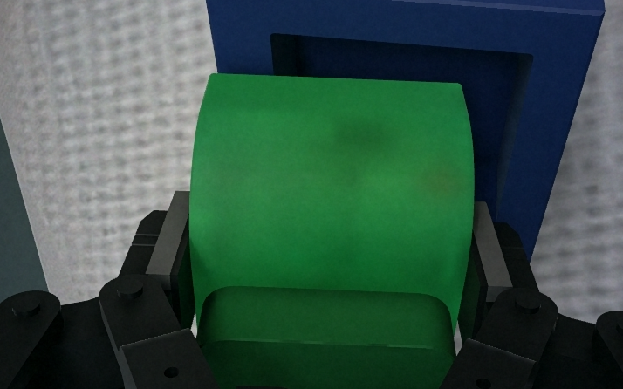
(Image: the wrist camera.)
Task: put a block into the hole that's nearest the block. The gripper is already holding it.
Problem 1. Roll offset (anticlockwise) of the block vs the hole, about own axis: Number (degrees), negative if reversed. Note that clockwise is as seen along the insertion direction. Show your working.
Across its leading end, its midline runs from [215, 175] to [445, 185]
Matched to the hole, that would run from [215, 179] to [446, 181]
So it's rolled about 2° clockwise
Final answer: -2
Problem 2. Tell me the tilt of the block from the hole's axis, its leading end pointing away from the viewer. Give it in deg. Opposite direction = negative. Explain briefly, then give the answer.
Leading end at [330, 180]
50 mm back along its center line: [327, 316]
If it were straight, that would be at [296, 341]
The difference has a component of 24.9 px toward the viewer
At about 2.3 px/mm, that's 24.9 / 2.3 = 10.8 mm
Its rear end leans asin(10.8 / 50) = 12° that way, so its leading end points away from the viewer
Final answer: 12
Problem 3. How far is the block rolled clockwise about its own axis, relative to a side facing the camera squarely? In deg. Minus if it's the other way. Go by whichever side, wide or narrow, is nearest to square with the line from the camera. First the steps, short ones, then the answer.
Across its leading end, its midline runs from [215, 175] to [445, 185]
Square to the camera, that would run from [215, 177] to [446, 183]
So it's rolled about 1° clockwise
Final answer: 1
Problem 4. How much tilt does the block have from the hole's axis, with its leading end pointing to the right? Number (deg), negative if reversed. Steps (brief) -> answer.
Leading end at [330, 180]
50 mm back along its center line: [327, 316]
If it were straight, that would be at [296, 341]
The difference has a component of 26.6 px to the right
At about 4.49 px/mm, that's 26.6 / 4.49 = 5.9 mm
Its rear end leans asin(5.9 / 50) = 7° that way, so its leading end points to the left
Final answer: -7
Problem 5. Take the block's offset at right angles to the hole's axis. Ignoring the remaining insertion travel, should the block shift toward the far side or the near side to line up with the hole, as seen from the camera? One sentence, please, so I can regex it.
It should shift toward the near side.
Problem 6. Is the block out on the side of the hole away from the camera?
Yes
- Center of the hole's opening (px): [393, 137]
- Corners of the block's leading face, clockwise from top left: [208, 73], [462, 83], [431, 269], [220, 261]
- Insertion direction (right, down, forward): [0.16, -0.75, 0.64]
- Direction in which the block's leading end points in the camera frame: [0.02, -0.61, 0.79]
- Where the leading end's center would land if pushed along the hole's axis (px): [338, 144]
